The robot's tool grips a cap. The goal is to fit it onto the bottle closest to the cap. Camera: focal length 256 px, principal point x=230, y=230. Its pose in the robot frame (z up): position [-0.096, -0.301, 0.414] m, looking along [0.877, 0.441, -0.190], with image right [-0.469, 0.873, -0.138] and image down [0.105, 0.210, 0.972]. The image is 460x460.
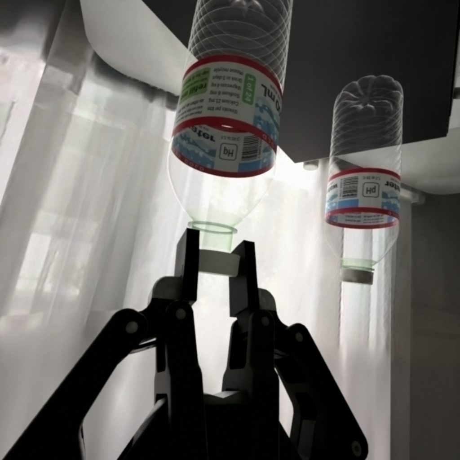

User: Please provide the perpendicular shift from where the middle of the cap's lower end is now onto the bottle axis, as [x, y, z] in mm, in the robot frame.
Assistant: [0.8, -3.6, 0.0]
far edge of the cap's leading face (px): x=214, y=255
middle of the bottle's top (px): x=212, y=229

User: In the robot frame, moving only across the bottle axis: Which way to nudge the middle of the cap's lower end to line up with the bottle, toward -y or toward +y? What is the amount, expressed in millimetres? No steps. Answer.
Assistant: -y, 4 mm

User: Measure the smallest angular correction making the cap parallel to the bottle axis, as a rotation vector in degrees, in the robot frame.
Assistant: [0, 1, 0]
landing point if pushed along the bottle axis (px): x=218, y=231
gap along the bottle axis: 13 mm

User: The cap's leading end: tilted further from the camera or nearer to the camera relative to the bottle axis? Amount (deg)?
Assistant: further, 1 deg
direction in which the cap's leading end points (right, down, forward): [0.12, -0.97, 0.21]

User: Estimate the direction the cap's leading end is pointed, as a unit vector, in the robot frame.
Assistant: [0.02, 0.00, -1.00]
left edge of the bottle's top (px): x=187, y=225
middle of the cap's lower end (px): x=215, y=253
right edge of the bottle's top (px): x=237, y=233
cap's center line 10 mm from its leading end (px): x=212, y=271

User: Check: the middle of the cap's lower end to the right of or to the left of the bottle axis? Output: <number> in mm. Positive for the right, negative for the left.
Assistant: +4

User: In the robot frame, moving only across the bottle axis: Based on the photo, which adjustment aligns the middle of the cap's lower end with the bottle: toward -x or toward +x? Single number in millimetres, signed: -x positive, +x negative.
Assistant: -1

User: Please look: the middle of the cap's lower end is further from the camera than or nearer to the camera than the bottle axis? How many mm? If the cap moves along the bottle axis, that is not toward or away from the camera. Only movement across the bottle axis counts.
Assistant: Can't tell exactly from this view: probably between 1 mm nearer and 12 mm further. A closer look or another angle would help.
